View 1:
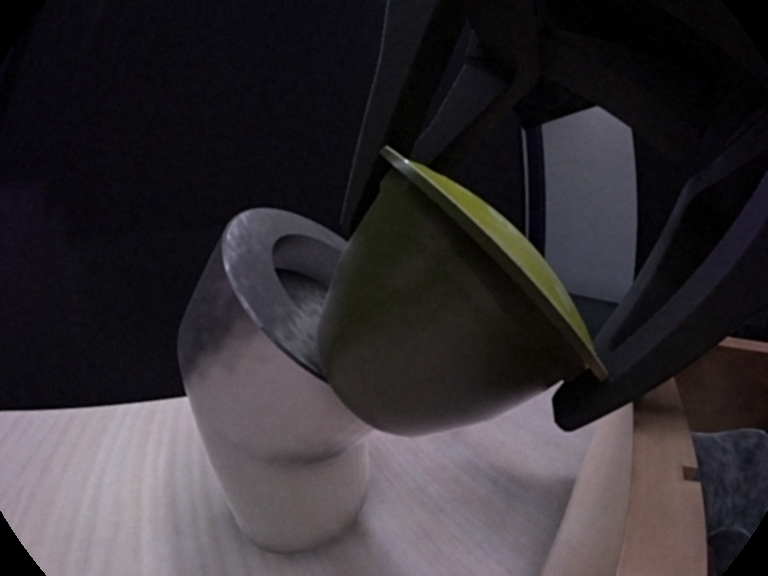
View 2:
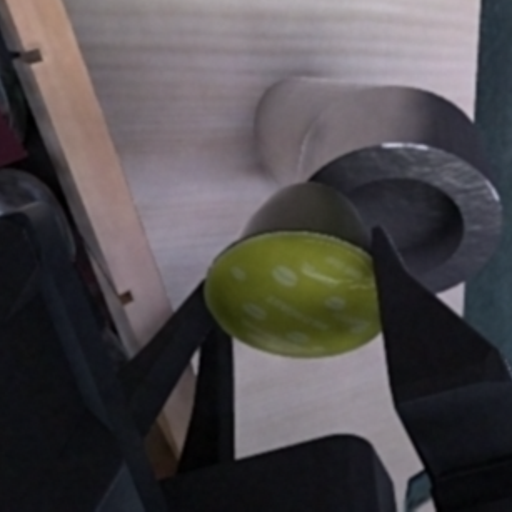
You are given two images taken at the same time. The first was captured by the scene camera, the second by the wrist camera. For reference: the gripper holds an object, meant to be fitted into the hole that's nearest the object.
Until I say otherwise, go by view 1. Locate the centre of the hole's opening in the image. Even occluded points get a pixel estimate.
(344, 289)
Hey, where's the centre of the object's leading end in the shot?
(373, 377)
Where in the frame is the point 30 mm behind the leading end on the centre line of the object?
(482, 274)
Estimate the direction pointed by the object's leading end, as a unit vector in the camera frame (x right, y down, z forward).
[-0.65, 0.69, 0.32]
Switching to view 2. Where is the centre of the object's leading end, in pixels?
(309, 214)
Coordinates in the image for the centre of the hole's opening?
(395, 230)
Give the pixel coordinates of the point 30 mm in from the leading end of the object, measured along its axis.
(301, 286)
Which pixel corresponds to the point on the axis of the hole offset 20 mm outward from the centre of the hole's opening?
(398, 277)
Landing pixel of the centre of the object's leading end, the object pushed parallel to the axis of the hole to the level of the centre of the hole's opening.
(309, 213)
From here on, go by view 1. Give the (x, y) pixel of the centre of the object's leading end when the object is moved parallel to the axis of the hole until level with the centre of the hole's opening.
(372, 377)
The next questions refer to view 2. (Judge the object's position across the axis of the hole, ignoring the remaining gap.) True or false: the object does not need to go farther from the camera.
False
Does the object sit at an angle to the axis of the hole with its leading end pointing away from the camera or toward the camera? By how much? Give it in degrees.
Toward, 1 degree
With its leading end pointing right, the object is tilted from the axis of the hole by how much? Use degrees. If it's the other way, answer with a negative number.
0
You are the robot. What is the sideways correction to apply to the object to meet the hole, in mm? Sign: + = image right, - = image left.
+28.8 mm
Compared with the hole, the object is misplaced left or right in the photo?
Left
